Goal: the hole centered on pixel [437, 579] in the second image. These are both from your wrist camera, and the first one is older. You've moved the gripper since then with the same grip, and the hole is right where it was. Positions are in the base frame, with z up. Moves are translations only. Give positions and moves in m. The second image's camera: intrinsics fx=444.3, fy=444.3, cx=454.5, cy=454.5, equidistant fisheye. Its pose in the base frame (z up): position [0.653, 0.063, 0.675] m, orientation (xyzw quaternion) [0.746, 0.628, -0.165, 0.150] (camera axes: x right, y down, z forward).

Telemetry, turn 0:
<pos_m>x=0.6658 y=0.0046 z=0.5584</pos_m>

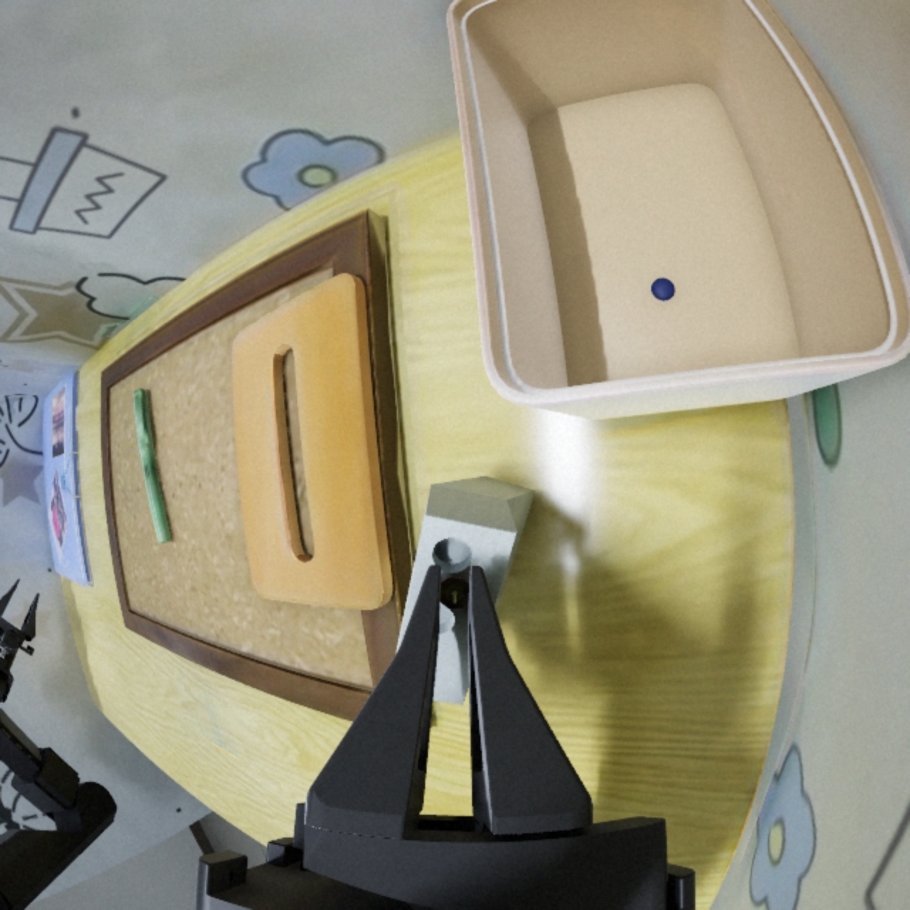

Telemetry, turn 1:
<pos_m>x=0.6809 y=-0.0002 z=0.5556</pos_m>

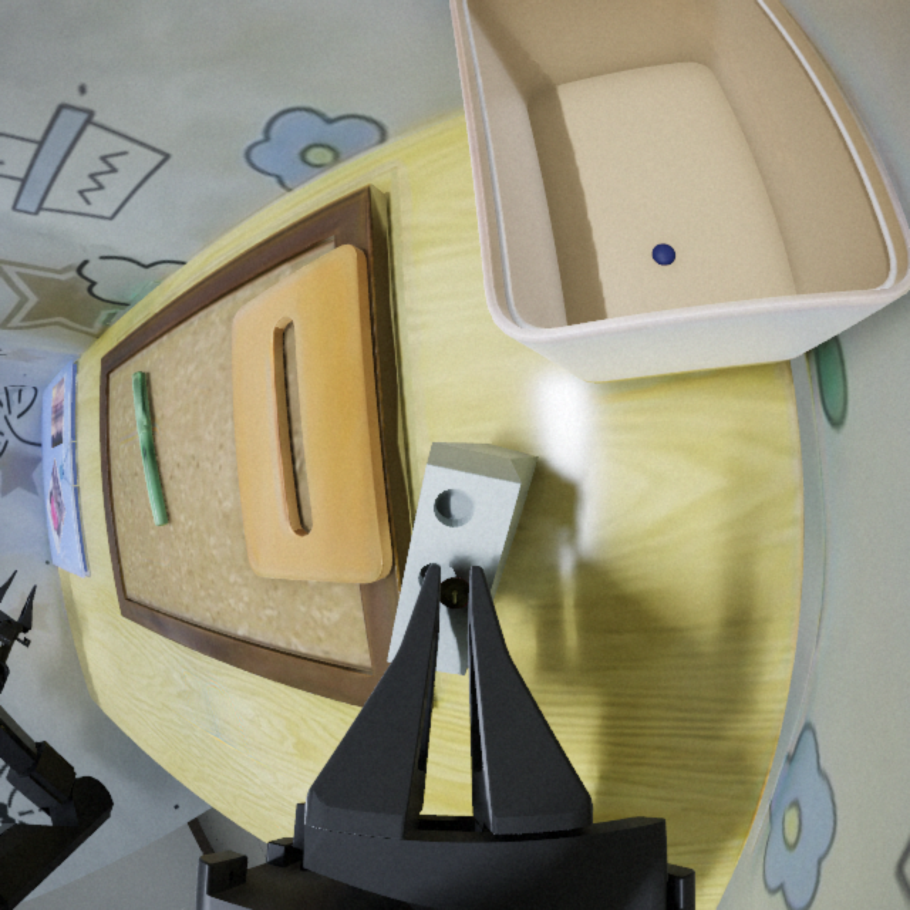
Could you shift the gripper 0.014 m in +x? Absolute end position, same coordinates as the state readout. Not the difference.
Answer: x=0.6949 y=-0.0002 z=0.5556
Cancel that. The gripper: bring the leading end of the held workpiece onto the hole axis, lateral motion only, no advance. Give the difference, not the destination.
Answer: x=-0.0031 y=-0.0044 z=0.0029
